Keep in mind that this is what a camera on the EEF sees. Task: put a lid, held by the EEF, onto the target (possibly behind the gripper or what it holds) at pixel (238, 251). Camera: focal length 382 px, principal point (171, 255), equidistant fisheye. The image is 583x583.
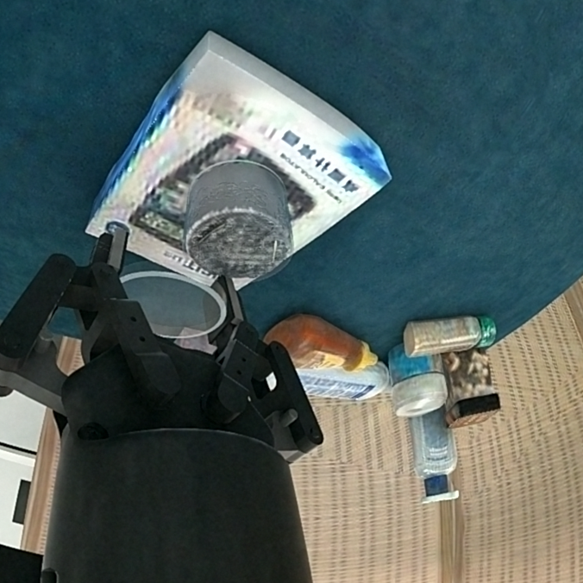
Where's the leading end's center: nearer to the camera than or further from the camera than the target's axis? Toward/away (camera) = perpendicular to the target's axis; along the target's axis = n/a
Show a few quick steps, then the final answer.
Leading end at (167, 297), target at (238, 251)
Gap along the axis ≈ 23.5 mm
Pushed straight on, it lands at (172, 261)
Its miss has a component of 14.1 px further from the camera
Scale that way ≈ 1.21 px/mm
Offset = 14.1 / 1.21 = 11.7 mm
Answer: further
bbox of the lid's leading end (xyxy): [109, 260, 226, 327]
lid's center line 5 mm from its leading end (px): (165, 306)
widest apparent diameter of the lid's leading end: 118 px
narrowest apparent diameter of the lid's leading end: 65 px
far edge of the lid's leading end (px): (169, 326)
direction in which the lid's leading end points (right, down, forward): [0.14, -0.76, 0.63]
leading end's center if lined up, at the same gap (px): (238, 289)
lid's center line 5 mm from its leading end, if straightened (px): (166, 306)
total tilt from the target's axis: 2°
